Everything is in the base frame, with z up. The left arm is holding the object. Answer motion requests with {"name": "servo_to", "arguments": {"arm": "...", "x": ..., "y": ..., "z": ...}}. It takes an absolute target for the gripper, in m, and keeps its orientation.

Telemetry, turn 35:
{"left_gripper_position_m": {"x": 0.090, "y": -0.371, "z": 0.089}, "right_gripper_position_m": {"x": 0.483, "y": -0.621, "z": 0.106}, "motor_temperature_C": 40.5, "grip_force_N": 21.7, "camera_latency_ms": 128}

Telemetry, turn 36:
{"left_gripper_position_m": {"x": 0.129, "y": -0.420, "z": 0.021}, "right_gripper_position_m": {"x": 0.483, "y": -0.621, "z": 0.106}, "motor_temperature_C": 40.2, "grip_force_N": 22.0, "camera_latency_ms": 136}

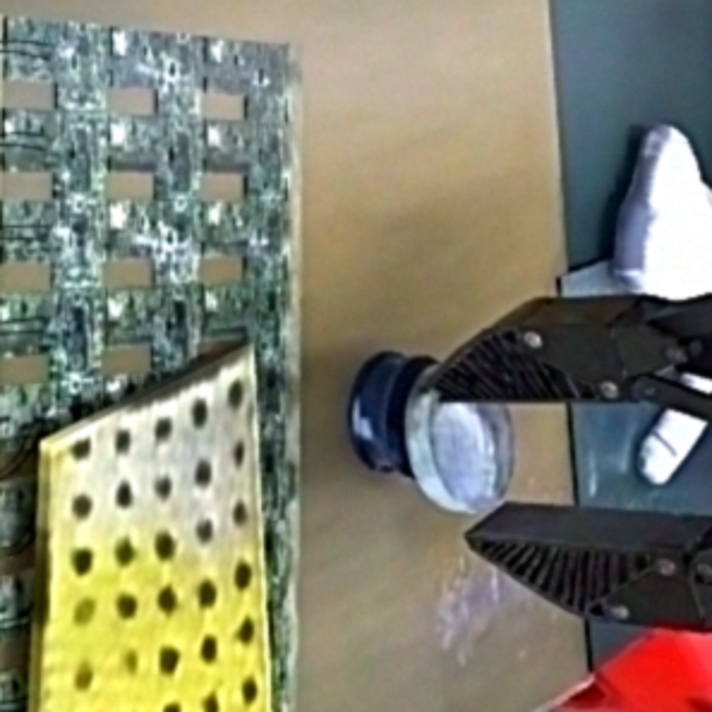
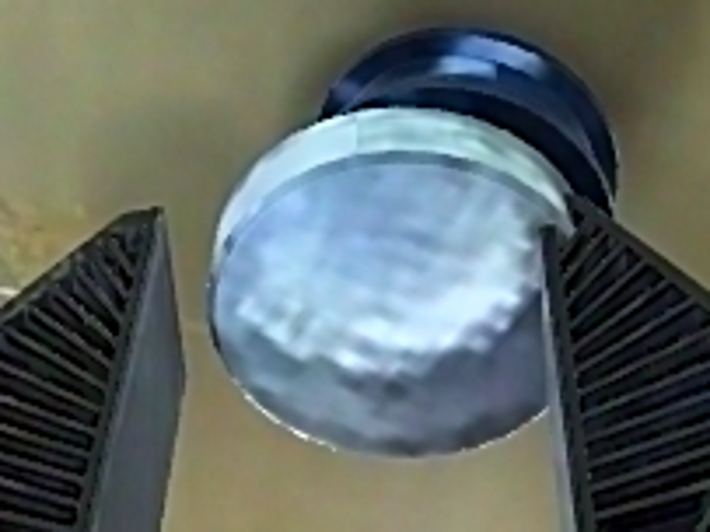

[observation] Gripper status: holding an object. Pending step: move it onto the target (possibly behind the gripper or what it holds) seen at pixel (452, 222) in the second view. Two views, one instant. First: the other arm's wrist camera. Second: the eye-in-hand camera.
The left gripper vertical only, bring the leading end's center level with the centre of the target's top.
{"name": "servo_to", "arguments": {"arm": "left", "x": 0.129, "y": -0.420, "z": 0.012}}
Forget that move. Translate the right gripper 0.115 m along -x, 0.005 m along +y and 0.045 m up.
{"name": "servo_to", "arguments": {"arm": "right", "x": 0.368, "y": -0.616, "z": 0.151}}
